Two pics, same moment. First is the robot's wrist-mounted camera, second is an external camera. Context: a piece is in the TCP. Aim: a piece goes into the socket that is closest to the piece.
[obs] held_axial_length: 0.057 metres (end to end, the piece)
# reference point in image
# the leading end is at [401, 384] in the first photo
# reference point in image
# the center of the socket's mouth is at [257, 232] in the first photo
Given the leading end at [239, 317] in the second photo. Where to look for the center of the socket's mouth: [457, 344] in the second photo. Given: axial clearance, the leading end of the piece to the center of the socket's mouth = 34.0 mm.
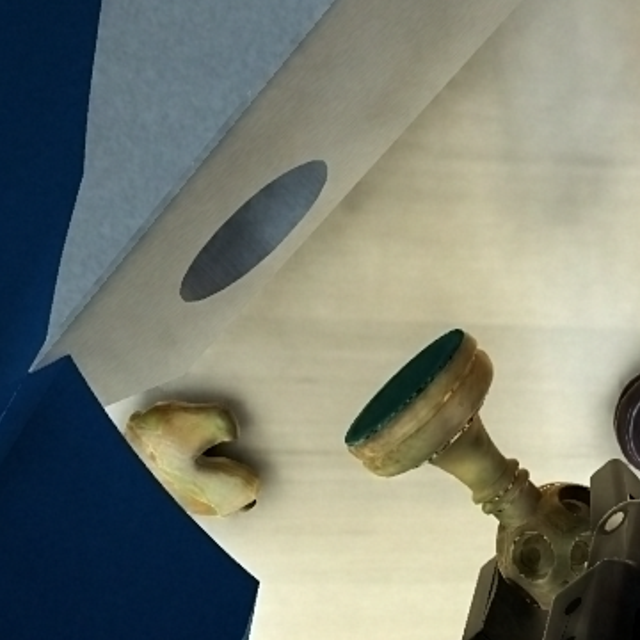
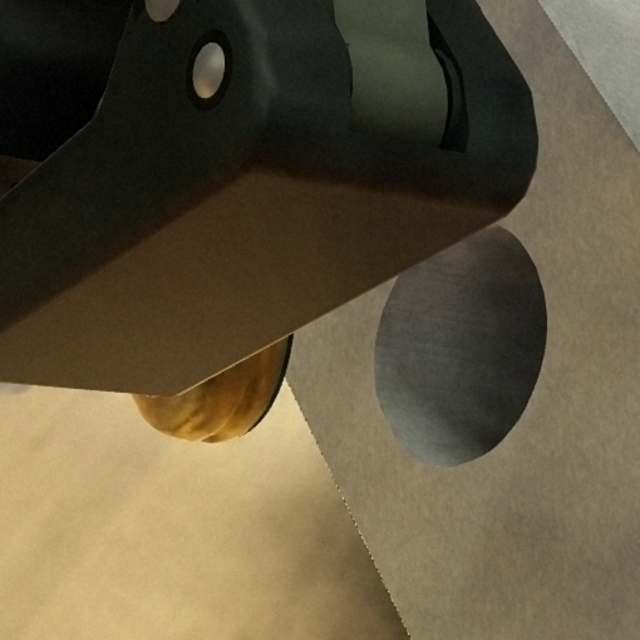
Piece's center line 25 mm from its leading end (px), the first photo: [492, 479]
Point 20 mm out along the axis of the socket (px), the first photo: [343, 323]
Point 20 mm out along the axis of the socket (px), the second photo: [341, 323]
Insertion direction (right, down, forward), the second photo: [0.71, 0.15, 0.69]
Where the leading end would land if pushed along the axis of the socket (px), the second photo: [443, 353]
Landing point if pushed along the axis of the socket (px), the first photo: [259, 236]
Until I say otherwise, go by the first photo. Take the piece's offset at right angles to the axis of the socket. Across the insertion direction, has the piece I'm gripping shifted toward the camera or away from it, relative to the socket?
It has shifted away from the camera.
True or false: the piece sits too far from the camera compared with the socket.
True
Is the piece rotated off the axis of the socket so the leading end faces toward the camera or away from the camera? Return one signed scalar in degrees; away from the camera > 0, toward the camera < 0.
-11
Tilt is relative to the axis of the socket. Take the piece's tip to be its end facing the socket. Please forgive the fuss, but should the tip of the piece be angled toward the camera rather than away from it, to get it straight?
No
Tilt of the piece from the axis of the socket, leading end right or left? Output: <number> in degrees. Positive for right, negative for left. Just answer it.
0
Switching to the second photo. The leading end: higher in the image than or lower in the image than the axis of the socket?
Lower
